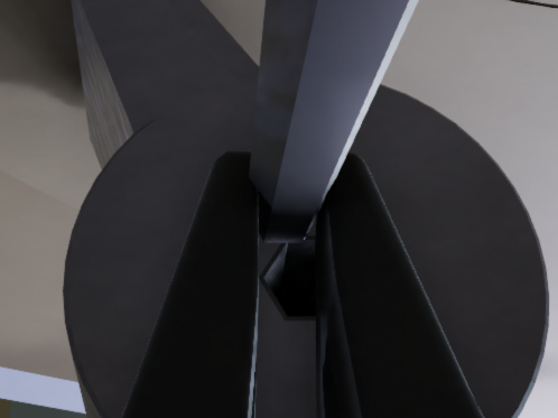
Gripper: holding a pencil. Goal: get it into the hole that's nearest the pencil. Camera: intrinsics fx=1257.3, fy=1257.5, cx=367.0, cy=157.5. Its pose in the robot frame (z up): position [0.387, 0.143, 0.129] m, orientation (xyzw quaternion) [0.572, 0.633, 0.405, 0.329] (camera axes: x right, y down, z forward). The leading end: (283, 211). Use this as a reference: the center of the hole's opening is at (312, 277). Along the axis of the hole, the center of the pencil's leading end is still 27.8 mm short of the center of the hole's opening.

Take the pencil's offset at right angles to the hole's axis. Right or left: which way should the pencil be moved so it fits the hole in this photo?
right
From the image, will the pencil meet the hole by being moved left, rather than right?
No
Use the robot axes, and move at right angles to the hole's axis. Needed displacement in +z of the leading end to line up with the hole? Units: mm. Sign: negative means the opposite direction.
-4.5
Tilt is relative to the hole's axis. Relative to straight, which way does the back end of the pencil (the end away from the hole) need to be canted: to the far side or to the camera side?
Far side
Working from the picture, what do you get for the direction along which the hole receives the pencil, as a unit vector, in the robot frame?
[1.00, 0.00, 0.00]
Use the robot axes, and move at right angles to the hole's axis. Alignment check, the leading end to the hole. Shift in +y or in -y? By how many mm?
5.4 mm +y
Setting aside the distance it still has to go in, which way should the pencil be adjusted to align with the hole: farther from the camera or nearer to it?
Farther
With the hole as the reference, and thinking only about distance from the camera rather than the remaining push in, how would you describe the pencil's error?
Closer to the camera than the target
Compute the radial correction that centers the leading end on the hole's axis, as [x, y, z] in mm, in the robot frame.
[0.0, 5.4, -4.5]
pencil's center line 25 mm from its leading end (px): (298, 157)
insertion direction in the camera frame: [-0.13, 0.46, 0.88]
